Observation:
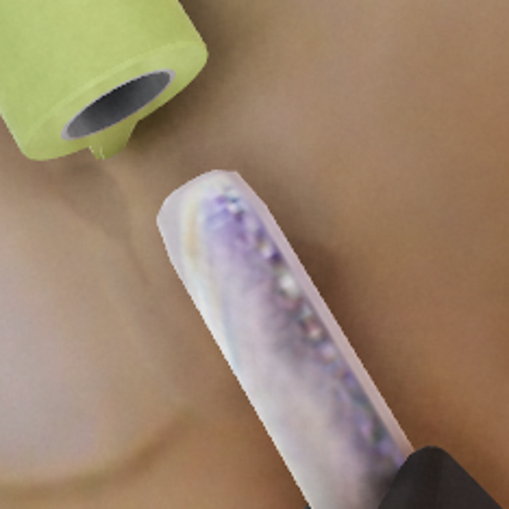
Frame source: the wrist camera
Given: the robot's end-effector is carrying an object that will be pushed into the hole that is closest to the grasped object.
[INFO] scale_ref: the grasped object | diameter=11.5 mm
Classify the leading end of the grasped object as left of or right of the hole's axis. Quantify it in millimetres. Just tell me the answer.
Right, 2.3 mm
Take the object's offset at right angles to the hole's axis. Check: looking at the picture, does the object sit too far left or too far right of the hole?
Too far right
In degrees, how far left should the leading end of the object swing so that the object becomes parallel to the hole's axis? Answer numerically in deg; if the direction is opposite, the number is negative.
0
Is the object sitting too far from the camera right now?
No
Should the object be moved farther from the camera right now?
Yes
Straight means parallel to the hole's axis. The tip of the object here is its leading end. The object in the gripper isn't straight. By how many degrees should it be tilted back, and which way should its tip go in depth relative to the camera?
4°, tip toward the camera
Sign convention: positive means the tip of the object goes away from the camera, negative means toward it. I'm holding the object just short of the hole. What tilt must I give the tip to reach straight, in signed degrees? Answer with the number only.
-4
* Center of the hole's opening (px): (119, 105)
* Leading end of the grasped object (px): (191, 187)
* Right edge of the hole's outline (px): (170, 75)
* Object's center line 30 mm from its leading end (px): (341, 442)
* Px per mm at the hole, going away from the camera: 2.3
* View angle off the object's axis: 78 degrees
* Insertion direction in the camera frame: [-0.51, -0.84, 0.17]
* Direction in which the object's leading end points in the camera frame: [-0.51, -0.83, 0.24]
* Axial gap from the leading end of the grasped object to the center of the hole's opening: 12.6 mm
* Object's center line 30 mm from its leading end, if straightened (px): (341, 439)
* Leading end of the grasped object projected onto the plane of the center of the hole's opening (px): (133, 89)
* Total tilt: 4 degrees
